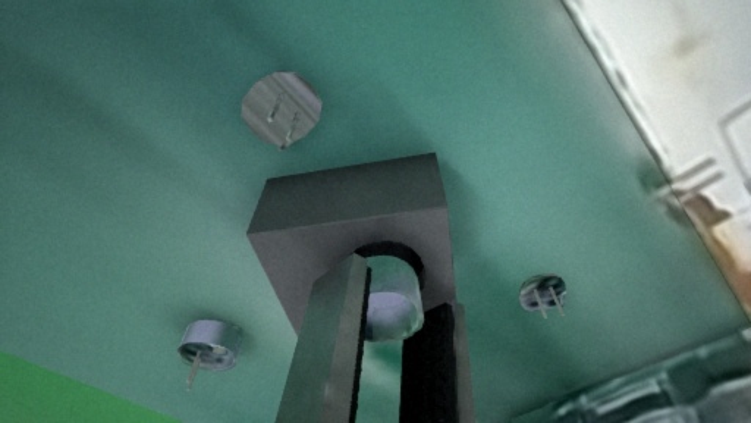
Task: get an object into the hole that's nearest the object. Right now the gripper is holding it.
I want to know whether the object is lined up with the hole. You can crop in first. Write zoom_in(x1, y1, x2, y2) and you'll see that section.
zoom_in(280, 200, 440, 360)
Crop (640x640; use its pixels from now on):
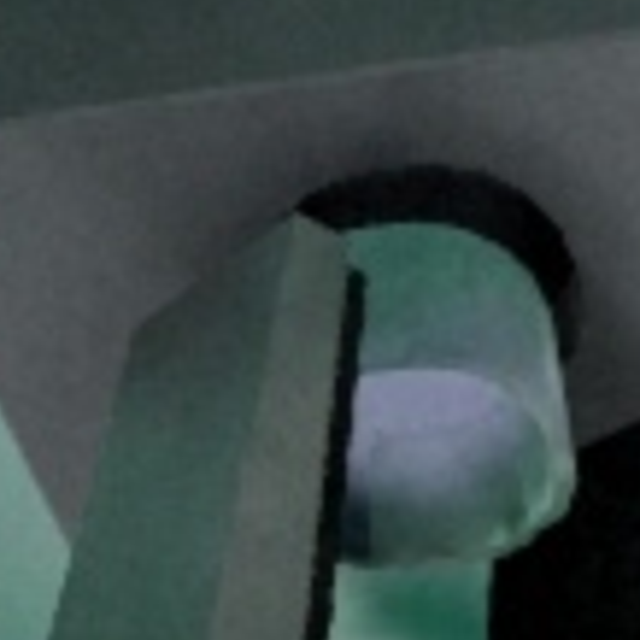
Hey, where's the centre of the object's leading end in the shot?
(405, 332)
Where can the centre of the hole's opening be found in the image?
(424, 300)
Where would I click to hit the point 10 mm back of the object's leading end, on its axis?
(412, 439)
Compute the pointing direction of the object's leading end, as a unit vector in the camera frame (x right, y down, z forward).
[-0.04, -0.66, 0.75]
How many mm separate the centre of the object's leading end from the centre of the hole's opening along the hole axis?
4 mm
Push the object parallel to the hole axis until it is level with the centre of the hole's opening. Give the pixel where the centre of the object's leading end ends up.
(405, 294)
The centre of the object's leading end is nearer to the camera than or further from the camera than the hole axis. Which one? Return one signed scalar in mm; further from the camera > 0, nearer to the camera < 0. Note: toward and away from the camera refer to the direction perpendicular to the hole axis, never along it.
-1
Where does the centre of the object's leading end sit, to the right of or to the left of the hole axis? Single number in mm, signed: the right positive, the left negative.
-2
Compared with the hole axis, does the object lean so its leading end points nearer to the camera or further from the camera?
Nearer
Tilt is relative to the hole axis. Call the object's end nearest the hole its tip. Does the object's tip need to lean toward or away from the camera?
It needs to lean away from the camera.
